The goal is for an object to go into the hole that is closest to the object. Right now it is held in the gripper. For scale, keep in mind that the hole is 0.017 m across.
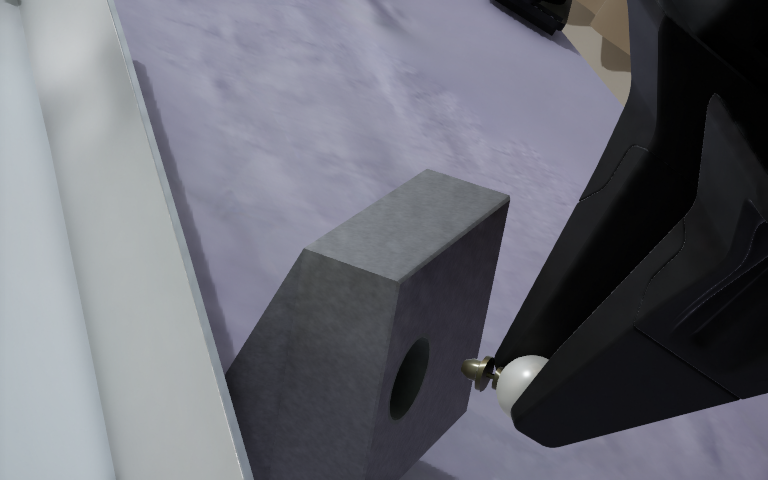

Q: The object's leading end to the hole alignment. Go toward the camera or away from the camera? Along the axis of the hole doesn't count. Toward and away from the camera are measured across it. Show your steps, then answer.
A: Leading end at (462, 365), hole at (409, 378)
Gap along the axis ≈ 11.2 mm
Pushed straight in, it lands at (409, 345)
Its miss has a component of 12.4 px toward the camera
Scale that way ≈ 1.6 px/mm
Offset = 12.4 / 1.6 = 7.8 mm
So: away
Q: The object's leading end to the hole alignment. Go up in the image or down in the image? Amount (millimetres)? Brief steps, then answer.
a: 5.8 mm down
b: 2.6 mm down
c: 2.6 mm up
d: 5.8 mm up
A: Leading end at (462, 365), hole at (409, 378)
Gap along the axis ≈ 11.2 mm
Pushed straight in, it lands at (409, 345)
Its miss has a component of 30.6 px up in the image
Scale that way ≈ 5.26 px/mm
Offset = 30.6 / 5.26 = 5.8 mm
So: a
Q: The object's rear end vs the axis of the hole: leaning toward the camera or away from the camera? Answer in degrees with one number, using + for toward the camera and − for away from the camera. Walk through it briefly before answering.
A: If it were straight, the object would be seen about 74° from end-on
It's seen about 74° from end-on
Its rear end leans 74 - 74 = 0°
So: 0
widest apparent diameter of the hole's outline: 88 px
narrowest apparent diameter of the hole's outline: 26 px
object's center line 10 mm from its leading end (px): (511, 383)
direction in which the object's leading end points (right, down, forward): [-0.89, -0.30, 0.35]
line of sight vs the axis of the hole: 73 degrees
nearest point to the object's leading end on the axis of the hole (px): (462, 398)
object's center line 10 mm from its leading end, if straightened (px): (511, 383)
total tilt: 1 degree
